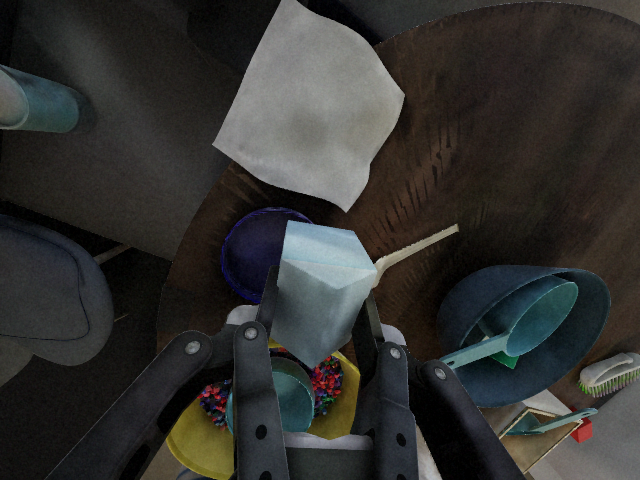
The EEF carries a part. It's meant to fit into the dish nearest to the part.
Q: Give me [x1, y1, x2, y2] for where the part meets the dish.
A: [130, 110, 420, 400]
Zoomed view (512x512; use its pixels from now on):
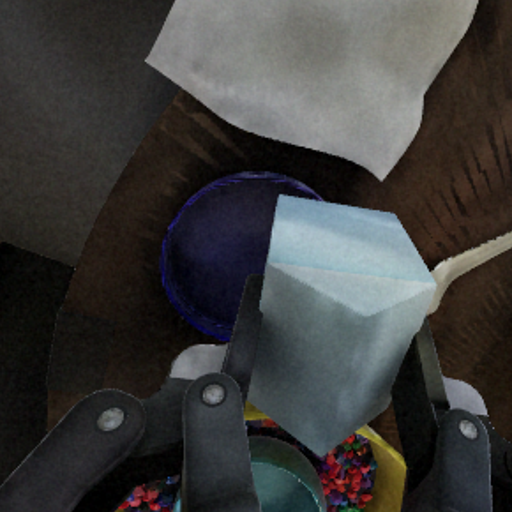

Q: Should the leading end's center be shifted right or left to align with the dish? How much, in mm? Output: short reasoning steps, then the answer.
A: Leading end at (325, 257), dish at (257, 267)
Gap along the axis ≈ 29.9 mm
Pushed straight in, it lands at (316, 232)
Its miss has a component of 63.0 px right
Scale that way ≈ 2.04 px/mm
Offset = 63.0 / 2.04 = 30.9 mm
Answer: Left, 30.9 mm

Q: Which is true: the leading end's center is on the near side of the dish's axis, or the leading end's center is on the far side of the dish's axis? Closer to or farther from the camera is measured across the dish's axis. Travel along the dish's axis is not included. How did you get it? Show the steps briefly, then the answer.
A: Leading end at (325, 257), dish at (257, 267)
Gap along the axis ≈ 29.9 mm
Pushed straight in, it lands at (316, 232)
Its miss has a component of 26.6 px to the near side
Scale that way ≈ 1.85 px/mm
Offset = 26.6 / 1.85 = 14.4 mm
Answer: Near side

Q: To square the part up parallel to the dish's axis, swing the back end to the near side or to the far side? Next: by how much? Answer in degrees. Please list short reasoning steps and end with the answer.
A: Leading end at (325, 257)
50 mm back along its center line: (337, 338)
If it were straight, that would be at (348, 326)
The difference has a component of 10.5 px to the far side
At about 2.72 px/mm, that's 10.5 / 2.72 = 3.9 mm
Its back end leans asin(3.9 / 50) = 4° that way, so its leading end points to the near side
Answer: Near side, 4°

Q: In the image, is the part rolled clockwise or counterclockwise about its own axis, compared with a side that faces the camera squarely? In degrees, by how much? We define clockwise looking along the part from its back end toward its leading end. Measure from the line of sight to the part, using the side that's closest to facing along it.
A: Clockwise, 20°

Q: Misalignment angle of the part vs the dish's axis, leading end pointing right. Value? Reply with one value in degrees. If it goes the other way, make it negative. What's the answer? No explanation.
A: 4

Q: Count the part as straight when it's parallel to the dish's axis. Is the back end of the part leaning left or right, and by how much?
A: Left, 4°
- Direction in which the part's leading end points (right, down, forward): [-0.10, -0.43, 0.90]
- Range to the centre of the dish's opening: 19.8 cm
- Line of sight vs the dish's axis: 26°
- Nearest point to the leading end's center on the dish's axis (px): (256, 298)
